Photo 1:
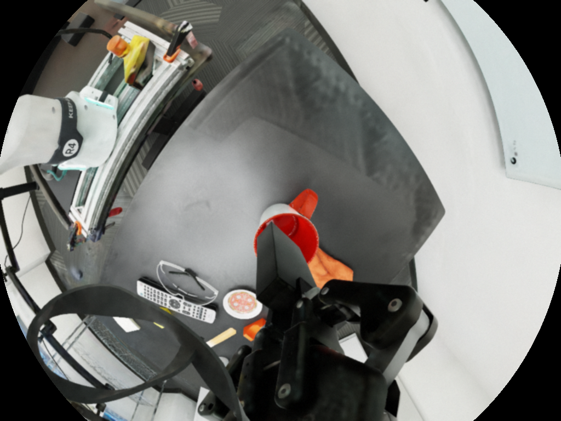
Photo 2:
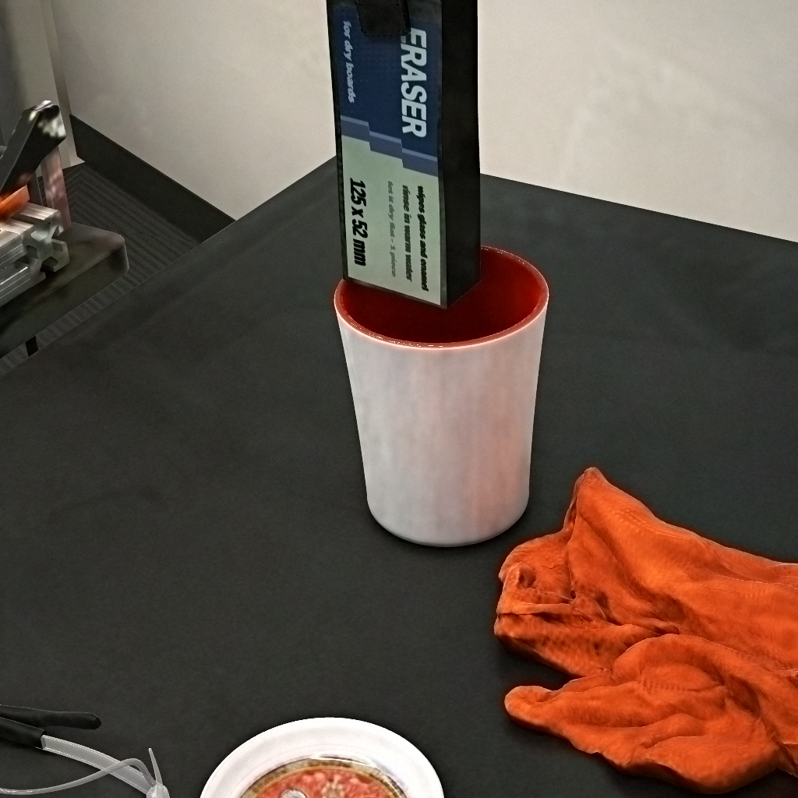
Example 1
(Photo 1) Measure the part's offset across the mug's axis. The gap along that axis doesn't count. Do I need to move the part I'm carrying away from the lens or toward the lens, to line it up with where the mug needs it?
I need to move it away from the lens.

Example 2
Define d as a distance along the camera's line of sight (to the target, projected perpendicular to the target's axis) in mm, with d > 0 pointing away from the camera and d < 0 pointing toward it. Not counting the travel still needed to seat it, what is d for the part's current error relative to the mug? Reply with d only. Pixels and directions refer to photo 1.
-9

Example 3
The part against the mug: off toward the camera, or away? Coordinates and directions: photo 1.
toward the camera

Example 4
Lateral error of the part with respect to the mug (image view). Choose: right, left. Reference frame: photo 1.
Left

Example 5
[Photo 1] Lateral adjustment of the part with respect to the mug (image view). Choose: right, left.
Right

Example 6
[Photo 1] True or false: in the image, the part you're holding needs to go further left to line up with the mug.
False
